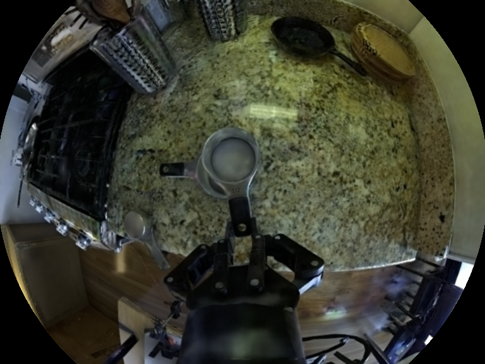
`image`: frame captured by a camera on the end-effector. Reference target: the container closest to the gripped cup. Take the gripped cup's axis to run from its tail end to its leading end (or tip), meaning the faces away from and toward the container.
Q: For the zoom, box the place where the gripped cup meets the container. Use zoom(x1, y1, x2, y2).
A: zoom(180, 100, 310, 230)
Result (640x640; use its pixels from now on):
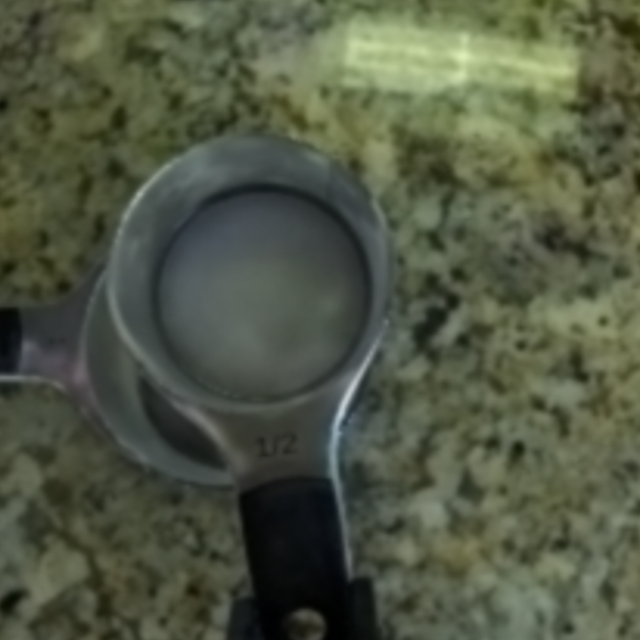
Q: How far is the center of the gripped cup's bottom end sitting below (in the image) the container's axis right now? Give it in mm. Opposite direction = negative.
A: -12.7
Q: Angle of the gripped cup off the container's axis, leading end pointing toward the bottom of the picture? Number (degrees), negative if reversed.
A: -3
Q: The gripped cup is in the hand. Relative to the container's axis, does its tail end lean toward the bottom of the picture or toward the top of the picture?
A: Down
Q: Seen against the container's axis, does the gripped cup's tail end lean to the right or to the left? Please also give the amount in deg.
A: 2° right
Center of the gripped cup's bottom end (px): [261, 292]
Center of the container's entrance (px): [222, 338]
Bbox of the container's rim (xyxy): [84, 199, 368, 485]
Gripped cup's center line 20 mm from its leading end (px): [254, 280]
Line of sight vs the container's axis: 13°
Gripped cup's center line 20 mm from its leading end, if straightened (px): [252, 276]
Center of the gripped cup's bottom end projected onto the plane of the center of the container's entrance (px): [262, 294]
